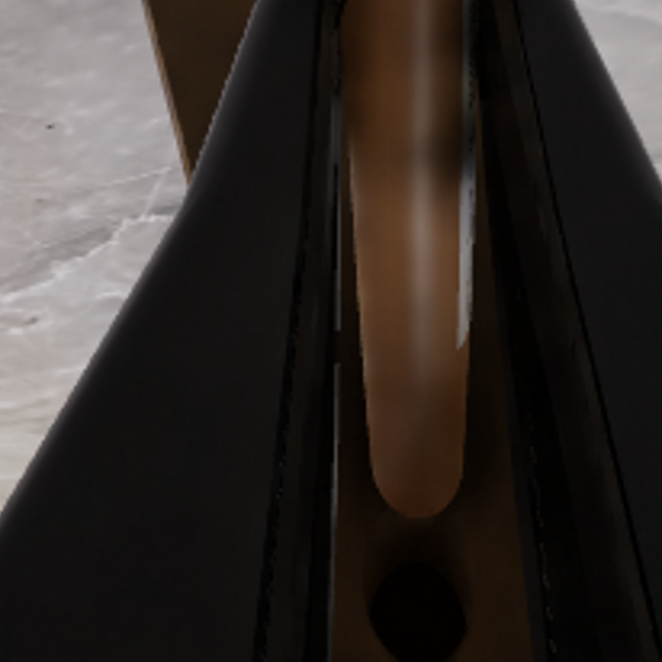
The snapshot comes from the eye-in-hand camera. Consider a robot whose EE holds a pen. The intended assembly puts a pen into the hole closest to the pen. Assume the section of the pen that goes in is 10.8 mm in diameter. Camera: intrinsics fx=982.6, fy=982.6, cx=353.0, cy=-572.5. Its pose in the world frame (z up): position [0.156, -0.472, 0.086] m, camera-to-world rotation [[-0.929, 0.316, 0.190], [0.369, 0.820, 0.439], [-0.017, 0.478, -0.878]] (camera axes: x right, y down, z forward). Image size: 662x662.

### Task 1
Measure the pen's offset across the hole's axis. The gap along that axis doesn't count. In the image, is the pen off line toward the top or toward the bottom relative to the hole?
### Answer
Toward the top
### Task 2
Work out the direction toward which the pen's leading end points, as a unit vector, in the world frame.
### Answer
[0.33, 0.92, 0.21]
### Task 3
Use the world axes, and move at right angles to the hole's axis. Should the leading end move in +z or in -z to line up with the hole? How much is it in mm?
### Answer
7.2 mm +z
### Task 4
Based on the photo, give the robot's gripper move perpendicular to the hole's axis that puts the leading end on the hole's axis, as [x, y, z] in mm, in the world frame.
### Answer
[0.1, 0.0, 7.2]
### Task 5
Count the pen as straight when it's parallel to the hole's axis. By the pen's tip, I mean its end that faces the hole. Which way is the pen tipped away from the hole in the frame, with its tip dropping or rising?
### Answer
dropping
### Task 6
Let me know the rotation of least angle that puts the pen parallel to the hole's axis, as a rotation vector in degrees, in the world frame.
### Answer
[-12, 4, -1]
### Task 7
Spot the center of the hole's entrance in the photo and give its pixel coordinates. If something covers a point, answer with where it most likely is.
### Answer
[418, 577]
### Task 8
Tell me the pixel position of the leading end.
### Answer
[417, 467]
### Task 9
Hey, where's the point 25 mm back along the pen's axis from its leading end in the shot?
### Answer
[414, 300]
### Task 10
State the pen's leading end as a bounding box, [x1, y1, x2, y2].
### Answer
[372, 413, 461, 527]
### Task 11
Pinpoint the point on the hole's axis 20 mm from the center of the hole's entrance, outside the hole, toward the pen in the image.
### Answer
[421, 507]
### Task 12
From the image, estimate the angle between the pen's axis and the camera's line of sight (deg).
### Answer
27.2
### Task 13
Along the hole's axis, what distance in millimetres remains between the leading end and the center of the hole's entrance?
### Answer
Unclear from nearly end-on: probably 0 to 10 mm. A side view would help.
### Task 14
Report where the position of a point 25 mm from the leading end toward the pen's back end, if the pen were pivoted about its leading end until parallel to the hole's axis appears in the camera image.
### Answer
[419, 369]
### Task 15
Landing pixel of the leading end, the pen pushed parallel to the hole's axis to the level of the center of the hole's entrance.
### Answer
[416, 477]
